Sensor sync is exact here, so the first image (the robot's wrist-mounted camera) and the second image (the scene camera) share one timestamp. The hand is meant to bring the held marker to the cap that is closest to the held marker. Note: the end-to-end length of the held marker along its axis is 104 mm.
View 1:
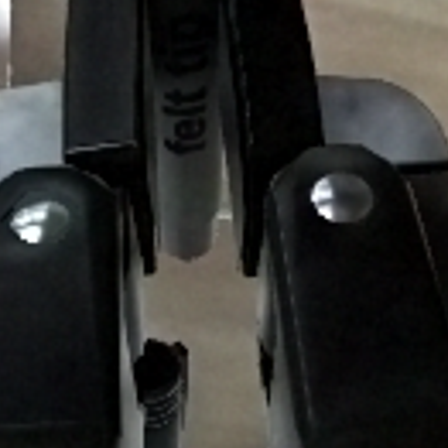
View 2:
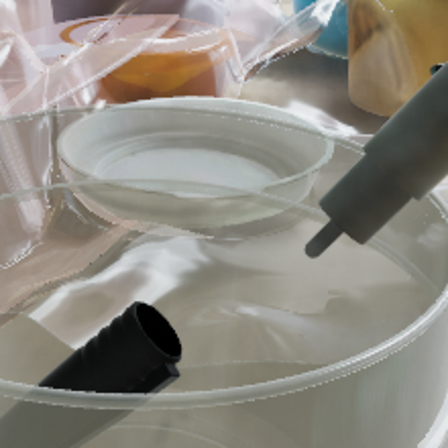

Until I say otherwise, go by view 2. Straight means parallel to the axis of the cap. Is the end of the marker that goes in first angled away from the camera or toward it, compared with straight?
away
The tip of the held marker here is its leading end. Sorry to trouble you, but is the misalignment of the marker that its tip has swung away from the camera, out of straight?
Yes
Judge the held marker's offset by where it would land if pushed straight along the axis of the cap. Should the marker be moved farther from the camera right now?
Yes
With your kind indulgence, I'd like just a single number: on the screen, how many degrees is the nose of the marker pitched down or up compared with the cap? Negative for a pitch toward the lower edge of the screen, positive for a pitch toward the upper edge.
-6.0°
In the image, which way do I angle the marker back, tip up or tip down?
Tip up
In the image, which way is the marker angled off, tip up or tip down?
Tip down
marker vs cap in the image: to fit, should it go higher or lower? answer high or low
high
